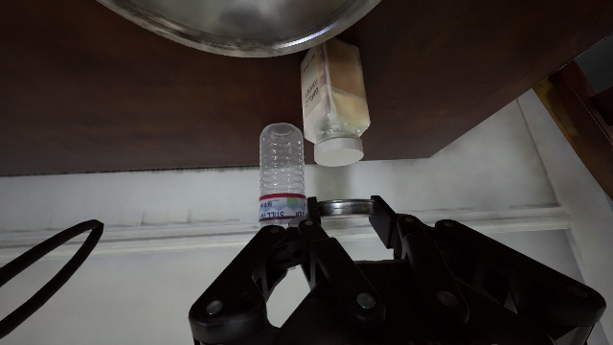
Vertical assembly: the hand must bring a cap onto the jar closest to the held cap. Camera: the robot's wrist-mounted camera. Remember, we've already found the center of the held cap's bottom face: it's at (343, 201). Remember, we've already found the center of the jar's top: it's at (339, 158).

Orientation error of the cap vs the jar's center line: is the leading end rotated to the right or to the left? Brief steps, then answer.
Leading end at (343, 201)
10 mm back along its center line: (344, 215)
If it were straight, that would be at (345, 215)
The difference has a component of 0.6 px to the left
At about 1.39 px/mm, that's 0.6 / 1.39 = 0.4 mm
Its back end leans asin(0.4 / 10) = 2° that way, so its leading end points to the right
=> Right

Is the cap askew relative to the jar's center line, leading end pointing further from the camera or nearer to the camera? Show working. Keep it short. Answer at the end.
If it were straight, the cap would be seen about 80° from end-on
It's seen about 85° from end-on
Its back end leans 85 - 80 = 5° further from the camera, so its leading end points nearer to the camera
=> Nearer
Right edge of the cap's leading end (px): (374, 200)
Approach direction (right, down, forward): [-0.05, -0.95, 0.31]
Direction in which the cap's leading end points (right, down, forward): [-0.02, -0.98, 0.22]
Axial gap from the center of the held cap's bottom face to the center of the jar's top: 35.4 mm
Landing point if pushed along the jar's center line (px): (339, 157)
